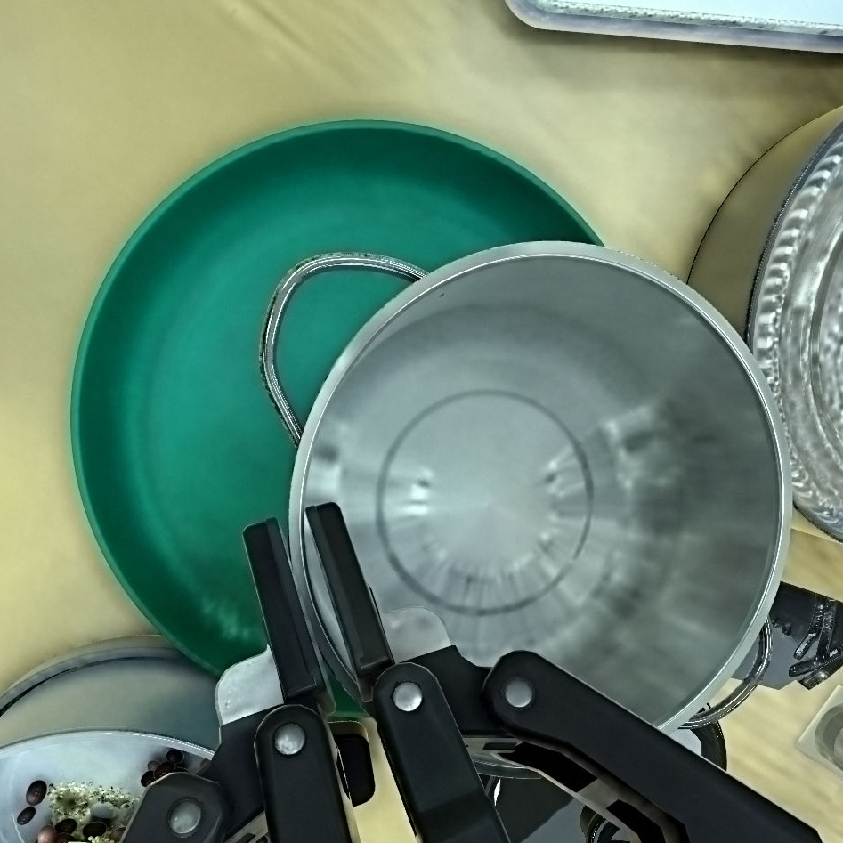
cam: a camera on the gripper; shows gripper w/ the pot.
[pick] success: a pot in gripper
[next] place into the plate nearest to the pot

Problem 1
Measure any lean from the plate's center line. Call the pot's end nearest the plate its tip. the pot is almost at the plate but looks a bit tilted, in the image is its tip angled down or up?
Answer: its tip is angled down.

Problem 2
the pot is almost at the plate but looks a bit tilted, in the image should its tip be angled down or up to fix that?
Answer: its tip should be angled up.

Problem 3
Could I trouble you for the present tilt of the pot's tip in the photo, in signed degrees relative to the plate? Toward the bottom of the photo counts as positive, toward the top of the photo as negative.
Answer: +7°

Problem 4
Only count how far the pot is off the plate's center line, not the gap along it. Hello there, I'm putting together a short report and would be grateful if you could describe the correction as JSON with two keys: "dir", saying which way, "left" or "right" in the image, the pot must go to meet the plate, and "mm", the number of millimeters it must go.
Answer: {"dir": "left", "mm": 27.2}

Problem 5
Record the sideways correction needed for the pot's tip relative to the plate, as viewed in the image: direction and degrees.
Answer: Right, 2°

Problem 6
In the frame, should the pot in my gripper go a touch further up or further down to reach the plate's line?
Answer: up

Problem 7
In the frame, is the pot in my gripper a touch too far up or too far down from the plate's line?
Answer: down

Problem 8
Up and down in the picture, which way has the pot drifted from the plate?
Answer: Down
